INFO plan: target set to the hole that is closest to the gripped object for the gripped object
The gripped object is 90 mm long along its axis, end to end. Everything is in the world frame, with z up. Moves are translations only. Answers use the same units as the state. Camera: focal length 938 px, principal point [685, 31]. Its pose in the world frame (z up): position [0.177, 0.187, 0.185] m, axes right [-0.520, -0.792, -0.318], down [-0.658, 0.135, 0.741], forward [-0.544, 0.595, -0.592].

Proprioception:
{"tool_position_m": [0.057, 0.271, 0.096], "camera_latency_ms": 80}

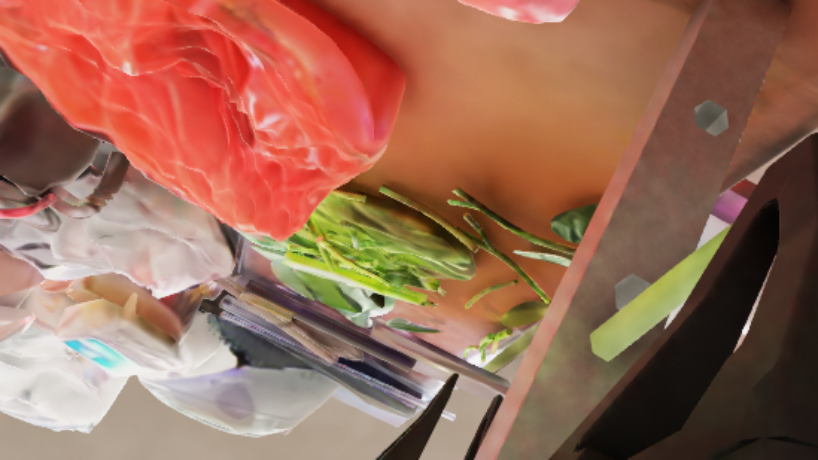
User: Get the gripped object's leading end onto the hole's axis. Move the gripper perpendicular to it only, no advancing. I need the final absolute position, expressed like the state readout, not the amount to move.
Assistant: [0.053, 0.268, 0.080]
